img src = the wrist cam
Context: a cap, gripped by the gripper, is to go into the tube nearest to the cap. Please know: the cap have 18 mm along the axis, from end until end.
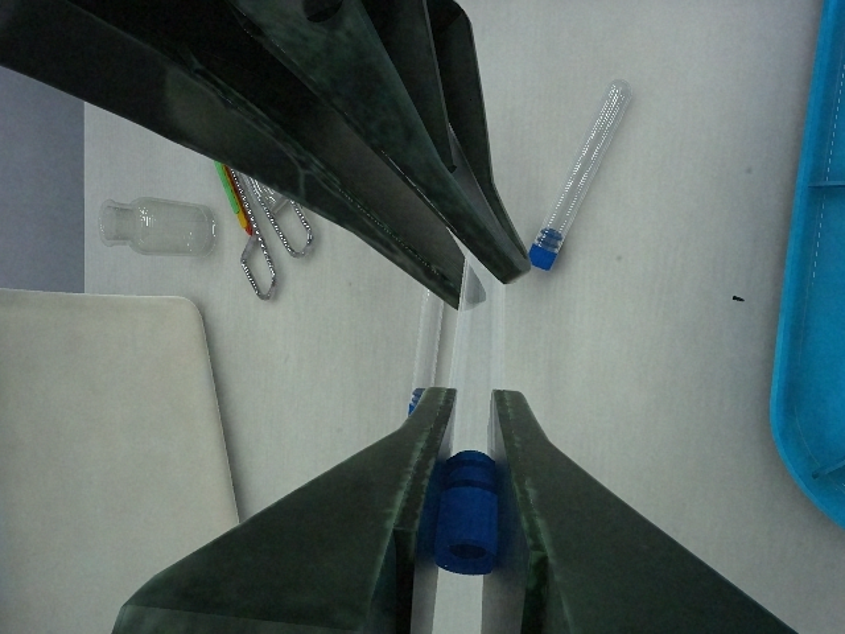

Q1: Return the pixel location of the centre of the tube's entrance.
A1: (471, 461)
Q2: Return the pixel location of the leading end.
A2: (472, 462)
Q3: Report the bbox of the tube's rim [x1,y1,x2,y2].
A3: [443, 442, 499, 478]
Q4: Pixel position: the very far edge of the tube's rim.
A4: (470, 478)
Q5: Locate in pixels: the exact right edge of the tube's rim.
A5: (499, 463)
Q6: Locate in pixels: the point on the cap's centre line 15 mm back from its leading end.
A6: (468, 541)
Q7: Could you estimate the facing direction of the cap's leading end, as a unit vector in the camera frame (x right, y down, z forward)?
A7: [0.11, -0.65, 0.75]
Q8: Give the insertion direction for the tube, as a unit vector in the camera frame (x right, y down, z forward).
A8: [0.13, -0.58, 0.80]
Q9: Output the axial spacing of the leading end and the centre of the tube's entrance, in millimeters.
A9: 0.7 mm
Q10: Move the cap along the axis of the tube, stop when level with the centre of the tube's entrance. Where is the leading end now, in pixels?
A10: (472, 459)
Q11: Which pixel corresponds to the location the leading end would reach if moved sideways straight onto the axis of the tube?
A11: (471, 464)
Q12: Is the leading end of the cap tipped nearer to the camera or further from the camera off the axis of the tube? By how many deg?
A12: nearer, 5.0°
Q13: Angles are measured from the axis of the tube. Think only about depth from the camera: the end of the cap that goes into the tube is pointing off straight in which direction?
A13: Toward the camera
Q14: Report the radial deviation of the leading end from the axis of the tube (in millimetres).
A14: 0.4 mm
